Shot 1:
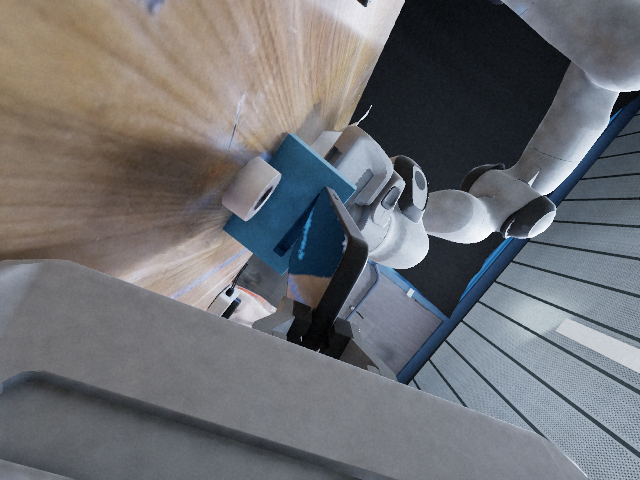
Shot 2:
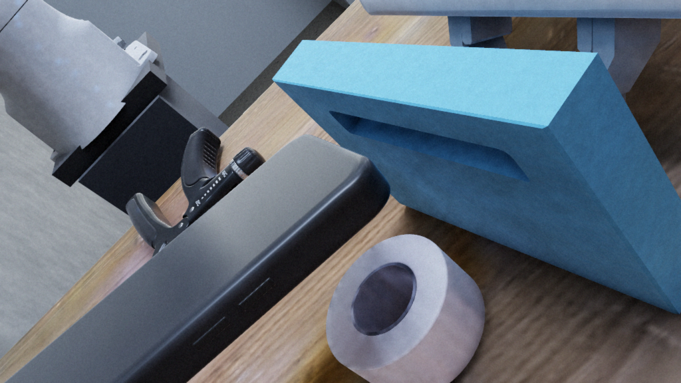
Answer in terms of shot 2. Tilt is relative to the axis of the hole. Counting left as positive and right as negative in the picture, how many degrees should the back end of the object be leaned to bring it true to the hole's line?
-13°

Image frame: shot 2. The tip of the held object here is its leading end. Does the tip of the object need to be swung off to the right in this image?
No.

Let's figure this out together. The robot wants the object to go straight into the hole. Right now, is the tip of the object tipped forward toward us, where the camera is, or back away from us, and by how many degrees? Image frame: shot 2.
Forward toward us, 3 degrees.

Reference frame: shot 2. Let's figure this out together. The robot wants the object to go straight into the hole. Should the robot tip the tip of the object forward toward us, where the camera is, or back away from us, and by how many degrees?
Back away from us, 3 degrees.

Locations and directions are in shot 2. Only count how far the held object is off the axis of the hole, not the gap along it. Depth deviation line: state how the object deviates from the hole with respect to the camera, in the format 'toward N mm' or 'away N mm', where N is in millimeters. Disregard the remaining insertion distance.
away 9 mm

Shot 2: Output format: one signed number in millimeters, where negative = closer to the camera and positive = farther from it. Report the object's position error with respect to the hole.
9

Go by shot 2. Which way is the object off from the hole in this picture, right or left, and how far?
Left, 14 mm

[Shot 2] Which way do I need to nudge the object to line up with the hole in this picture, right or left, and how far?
Right, 14 mm
